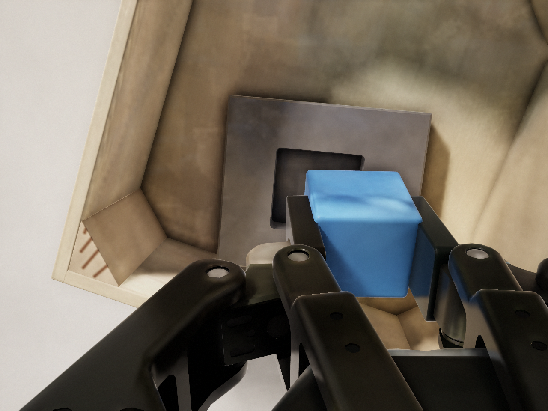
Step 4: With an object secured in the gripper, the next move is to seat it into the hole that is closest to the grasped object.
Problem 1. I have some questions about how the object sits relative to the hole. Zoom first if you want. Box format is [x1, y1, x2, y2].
[220, 60, 470, 310]
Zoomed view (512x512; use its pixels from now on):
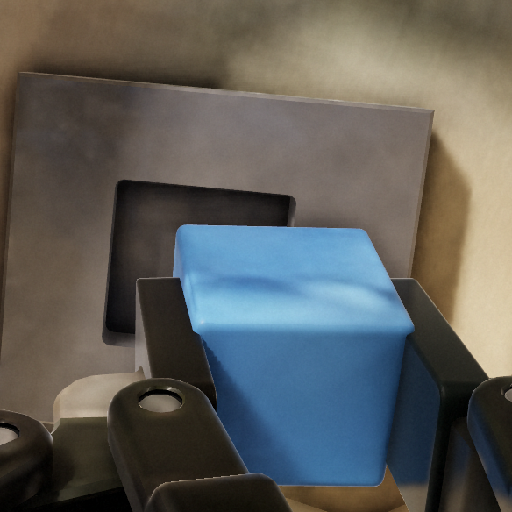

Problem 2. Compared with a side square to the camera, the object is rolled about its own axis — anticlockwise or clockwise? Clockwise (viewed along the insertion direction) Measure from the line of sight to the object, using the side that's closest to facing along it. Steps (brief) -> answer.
Across its leading end, its midline runs from [169, 300] to [353, 303]
Square to the camera, that would run from [173, 328] to [352, 275]
So it's rolled about 20° clockwise
So: Clockwise

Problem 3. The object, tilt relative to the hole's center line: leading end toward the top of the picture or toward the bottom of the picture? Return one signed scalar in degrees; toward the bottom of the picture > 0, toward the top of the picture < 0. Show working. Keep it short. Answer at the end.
Leading end at [262, 301]
20 mm back along its center line: [283, 372]
If it were straight, that would be at [272, 330]
The difference has a component of 43.8 px toward the bottom of the picture
At about 6.84 px/mm, that's 43.8 / 6.84 = 6.4 mm
Its tail end leans asin(6.4 / 20) = 19° that way, so its leading end points toward the top of the picture
So: -19

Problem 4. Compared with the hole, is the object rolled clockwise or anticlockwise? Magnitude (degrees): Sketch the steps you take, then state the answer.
Across its leading end, its midline runs from [169, 300] to [353, 303]
Matched to the hole, that would run from [170, 296] to [353, 307]
So it's rolled about 2° anticlockwise
So: 2° anticlockwise

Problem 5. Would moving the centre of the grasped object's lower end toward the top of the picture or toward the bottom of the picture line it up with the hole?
Up

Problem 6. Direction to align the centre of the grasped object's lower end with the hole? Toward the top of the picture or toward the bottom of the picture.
Up

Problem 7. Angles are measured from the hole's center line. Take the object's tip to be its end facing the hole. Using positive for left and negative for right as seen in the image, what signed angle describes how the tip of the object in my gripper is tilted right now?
5°

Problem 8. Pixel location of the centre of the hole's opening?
[197, 271]

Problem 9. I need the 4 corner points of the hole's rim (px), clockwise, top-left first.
[115, 178], [297, 195], [277, 362], [101, 344]

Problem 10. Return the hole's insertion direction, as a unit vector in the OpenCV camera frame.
[0.06, -0.20, 0.98]

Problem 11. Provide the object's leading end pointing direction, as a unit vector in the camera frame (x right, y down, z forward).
[-0.04, -0.50, 0.86]

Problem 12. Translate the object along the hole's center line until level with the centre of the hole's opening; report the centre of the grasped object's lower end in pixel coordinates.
[257, 287]

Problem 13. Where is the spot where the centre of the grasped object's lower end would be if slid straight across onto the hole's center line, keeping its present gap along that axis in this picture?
[198, 284]
